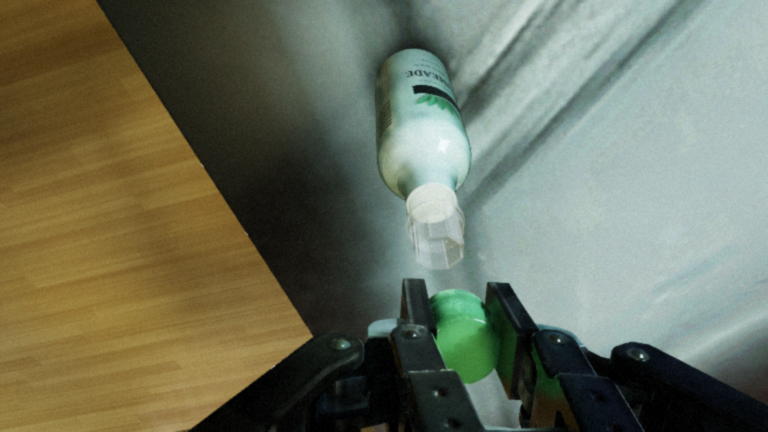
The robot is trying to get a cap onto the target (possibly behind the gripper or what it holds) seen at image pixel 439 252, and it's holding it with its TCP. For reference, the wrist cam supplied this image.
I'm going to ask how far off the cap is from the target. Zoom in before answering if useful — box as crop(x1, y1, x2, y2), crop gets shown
crop(340, 182, 590, 432)
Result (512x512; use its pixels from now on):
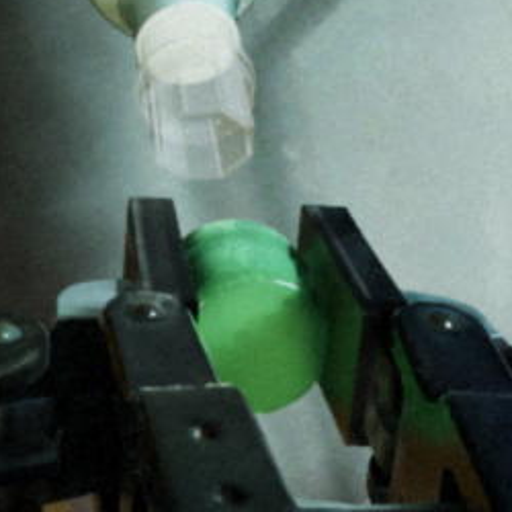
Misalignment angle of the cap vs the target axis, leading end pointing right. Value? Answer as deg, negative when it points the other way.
-5
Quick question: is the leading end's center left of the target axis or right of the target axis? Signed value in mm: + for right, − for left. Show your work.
Leading end at [230, 286], target at [203, 144]
Gap along the axis ≈ 34.3 mm
Pushed straight on, it lands at [206, 145]
Its miss has a component of 2.7 px right
Scale that way ≈ 5.13 px/mm
Offset = 2.7 / 5.13 = 0.5 mm
Answer: +0.5
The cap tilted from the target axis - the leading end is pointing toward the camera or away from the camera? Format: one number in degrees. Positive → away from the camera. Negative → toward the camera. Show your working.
If it were straight, the cap would be seen about 53° from end-on
It's seen about 29° from end-on
Its tail end leans 53 - 29 = 24° toward the camera, so its leading end points away from the camera
Answer: +24
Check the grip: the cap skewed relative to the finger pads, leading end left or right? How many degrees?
1 degree left
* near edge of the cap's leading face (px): [216, 219]
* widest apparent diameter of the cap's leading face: 149 px
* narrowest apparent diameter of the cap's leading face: 133 px
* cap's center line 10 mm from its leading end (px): [241, 316]
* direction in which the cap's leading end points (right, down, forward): [-0.04, -0.27, 0.96]
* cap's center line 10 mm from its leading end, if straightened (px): [239, 336]
